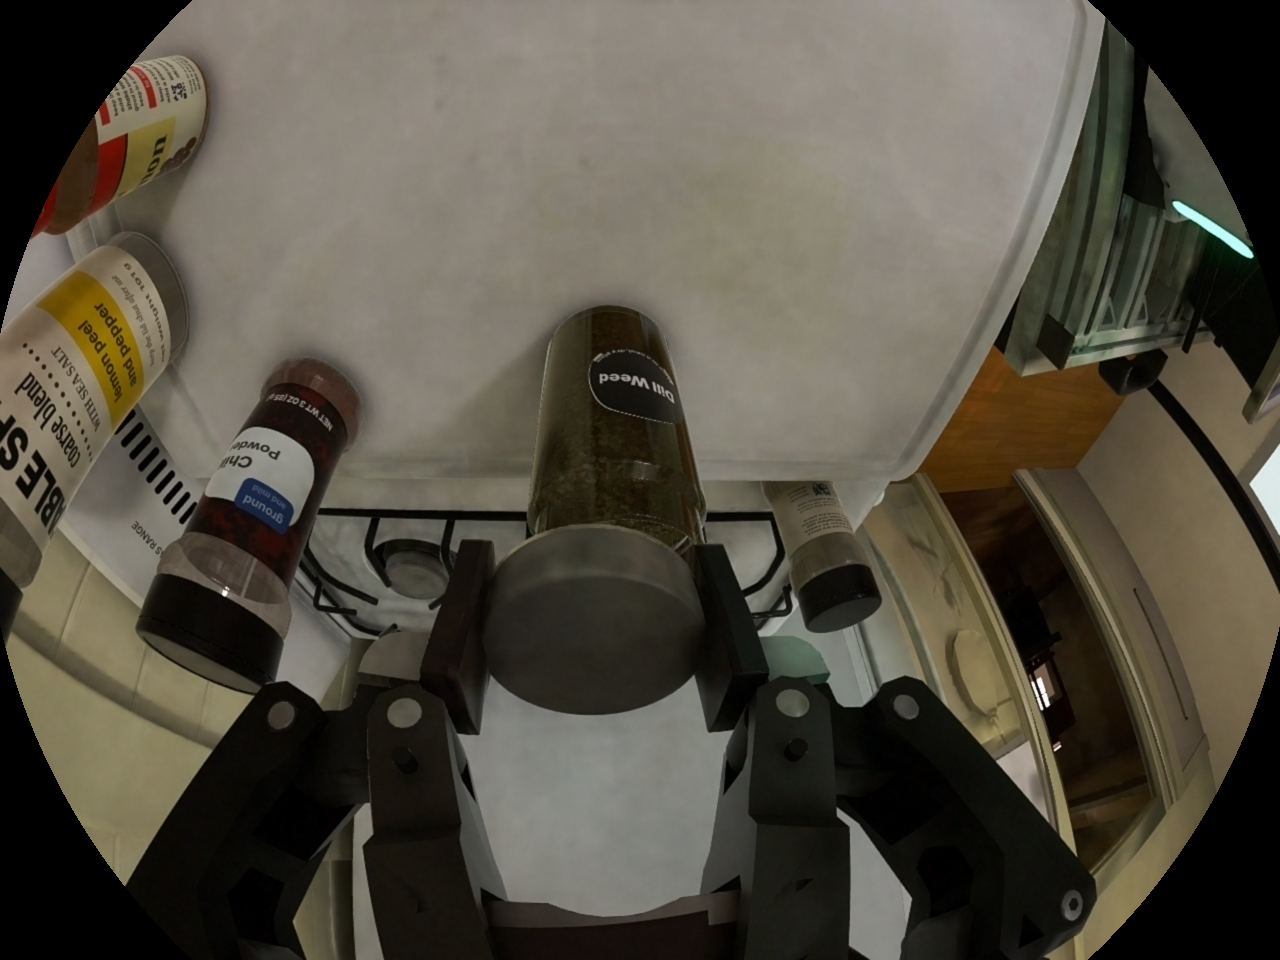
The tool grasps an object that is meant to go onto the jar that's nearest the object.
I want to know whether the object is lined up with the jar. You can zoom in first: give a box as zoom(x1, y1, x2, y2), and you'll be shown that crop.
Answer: zoom(370, 330, 820, 780)
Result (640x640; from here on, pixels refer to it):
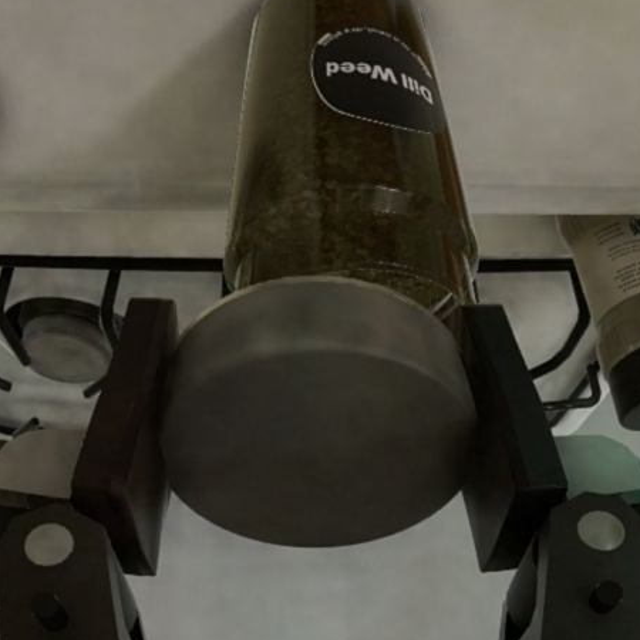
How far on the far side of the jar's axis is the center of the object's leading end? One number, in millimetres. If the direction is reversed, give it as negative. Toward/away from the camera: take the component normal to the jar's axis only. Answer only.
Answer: -0.1
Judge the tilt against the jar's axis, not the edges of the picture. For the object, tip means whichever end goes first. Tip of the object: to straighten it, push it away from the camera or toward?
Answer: Toward
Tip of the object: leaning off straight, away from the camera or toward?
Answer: Away
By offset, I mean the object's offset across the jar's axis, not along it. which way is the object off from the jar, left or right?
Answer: left
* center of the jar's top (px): (356, 338)
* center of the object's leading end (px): (316, 396)
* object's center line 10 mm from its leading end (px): (317, 447)
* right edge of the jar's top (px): (478, 331)
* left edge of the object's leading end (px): (168, 400)
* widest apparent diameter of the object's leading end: 301 px
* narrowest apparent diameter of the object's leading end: 211 px
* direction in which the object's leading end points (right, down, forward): [-0.10, -0.49, 0.86]
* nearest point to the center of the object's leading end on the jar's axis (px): (360, 395)
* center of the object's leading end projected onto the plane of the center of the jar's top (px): (314, 339)
